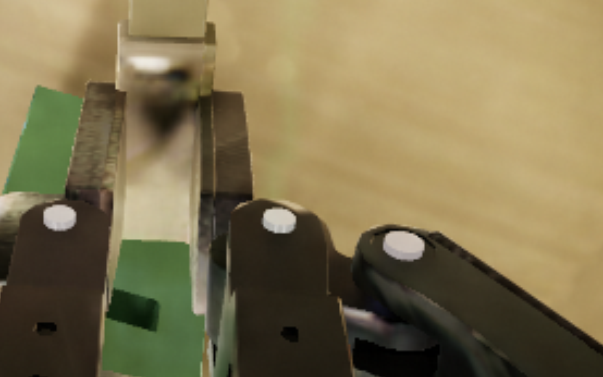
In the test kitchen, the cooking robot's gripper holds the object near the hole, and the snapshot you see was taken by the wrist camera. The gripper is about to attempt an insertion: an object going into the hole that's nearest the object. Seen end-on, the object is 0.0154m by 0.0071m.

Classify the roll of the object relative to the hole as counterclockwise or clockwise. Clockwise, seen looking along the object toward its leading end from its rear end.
Counterclockwise
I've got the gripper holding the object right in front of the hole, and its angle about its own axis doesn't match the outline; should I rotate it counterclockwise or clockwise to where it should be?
Rotate it 7° clockwise.
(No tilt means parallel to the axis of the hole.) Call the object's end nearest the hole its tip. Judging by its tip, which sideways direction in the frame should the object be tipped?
Left
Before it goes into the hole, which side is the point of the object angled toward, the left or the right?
It's angled toward the right.
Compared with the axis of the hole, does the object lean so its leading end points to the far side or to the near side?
Far side
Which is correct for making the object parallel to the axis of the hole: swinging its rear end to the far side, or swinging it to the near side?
Far side
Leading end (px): [154, 229]
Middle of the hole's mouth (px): [118, 305]
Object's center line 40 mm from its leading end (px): [165, 50]
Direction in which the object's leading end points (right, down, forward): [-0.02, 0.77, 0.64]
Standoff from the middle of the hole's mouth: 23 mm
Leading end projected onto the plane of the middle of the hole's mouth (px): [121, 312]
